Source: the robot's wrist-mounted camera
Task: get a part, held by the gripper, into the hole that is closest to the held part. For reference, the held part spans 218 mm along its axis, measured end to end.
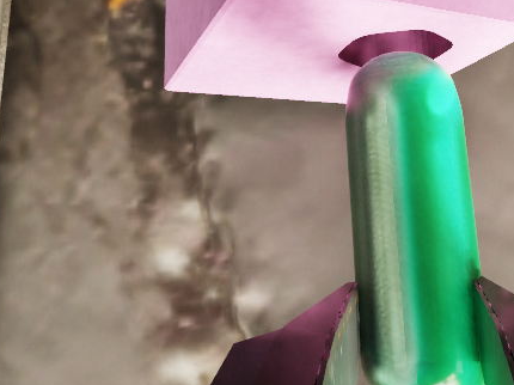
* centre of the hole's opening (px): (395, 50)
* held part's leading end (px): (397, 55)
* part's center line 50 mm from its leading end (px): (422, 339)
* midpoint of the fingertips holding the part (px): (415, 295)
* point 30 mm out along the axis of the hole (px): (410, 208)
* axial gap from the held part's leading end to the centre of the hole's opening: 2 mm
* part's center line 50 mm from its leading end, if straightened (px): (423, 339)
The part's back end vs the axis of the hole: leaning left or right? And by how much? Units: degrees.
0 degrees
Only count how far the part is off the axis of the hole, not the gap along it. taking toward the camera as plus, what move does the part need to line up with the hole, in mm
-2 mm
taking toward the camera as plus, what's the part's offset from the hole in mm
+2 mm
